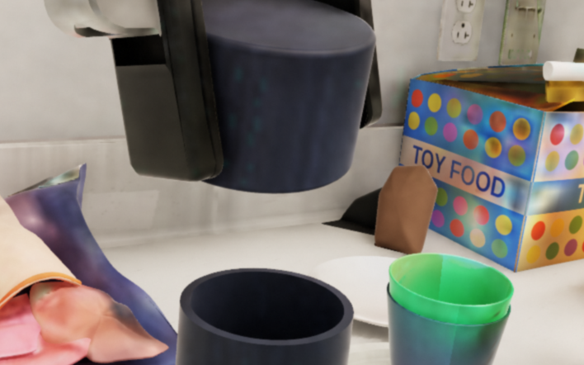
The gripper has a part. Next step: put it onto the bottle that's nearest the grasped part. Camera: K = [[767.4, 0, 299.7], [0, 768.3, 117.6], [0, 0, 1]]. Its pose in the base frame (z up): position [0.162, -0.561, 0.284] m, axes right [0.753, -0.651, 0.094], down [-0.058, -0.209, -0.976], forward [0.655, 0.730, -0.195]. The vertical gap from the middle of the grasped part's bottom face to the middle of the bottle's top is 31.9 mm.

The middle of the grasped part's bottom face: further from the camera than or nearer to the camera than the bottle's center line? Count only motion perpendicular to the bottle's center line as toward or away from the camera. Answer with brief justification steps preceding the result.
Leading end at (252, 146), bottle at (267, 302)
Gap along the axis ≈ 31.9 mm
Pushed straight on, it lands at (239, 289)
Its miss has a component of 10.8 px further from the camera
Scale that way ≈ 2.01 px/mm
Offset = 10.8 / 2.01 = 5.4 mm
Answer: further

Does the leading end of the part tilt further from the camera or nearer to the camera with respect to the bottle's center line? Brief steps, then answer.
If it were straight, the part would be seen about 76° from end-on
It's seen about 65° from end-on
Its rear end leans 76 - 65 = 11° nearer to the camera, so its leading end points further from the camera
Answer: further

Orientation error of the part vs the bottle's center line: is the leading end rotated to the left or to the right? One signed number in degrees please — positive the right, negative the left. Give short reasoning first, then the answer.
Leading end at (252, 146)
20 mm back along its center line: (264, 55)
If it were straight, that would be at (260, 50)
The difference has a component of 4.9 px to the right
At about 4.99 px/mm, that's 4.9 / 4.99 = 1.0 mm
Its rear end leans asin(1.0 / 20) = 3° that way, so its leading end points to the left
Answer: -3

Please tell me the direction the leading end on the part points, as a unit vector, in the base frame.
[0.08, 0.18, -0.98]

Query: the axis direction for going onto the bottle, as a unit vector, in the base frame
[0.00, 0.00, -1.00]

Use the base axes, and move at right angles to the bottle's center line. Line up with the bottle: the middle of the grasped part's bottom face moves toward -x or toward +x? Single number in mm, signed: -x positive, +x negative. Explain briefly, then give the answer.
Move to the right ≈ 6.1 mm, along [0.77, -0.64, 0.00]
Move further from the camera ≈ -5.4 mm, along [0.64, 0.77, 0.00]
x: 6.1 × 0.77 + -5.4 × 0.64 = 1.2 mm
Answer: -1.2

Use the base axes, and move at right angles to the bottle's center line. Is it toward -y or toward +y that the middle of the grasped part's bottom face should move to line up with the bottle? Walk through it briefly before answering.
Move to the right ≈ 6.1 mm, along [0.77, -0.64, 0.00]
Move further from the camera ≈ -5.4 mm, along [0.64, 0.77, 0.00]
y: 6.1 × -0.64 + -5.4 × 0.77 = -8.1 mm
Answer: -y

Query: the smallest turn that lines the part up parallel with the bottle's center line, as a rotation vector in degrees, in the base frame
[-10, 5, 0]

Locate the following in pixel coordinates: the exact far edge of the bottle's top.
(268, 268)

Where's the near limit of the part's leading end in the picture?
(244, 194)

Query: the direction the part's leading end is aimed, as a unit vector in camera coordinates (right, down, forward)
[-0.15, 0.91, 0.38]

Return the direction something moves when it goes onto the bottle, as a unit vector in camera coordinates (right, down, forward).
[-0.09, 0.98, 0.20]
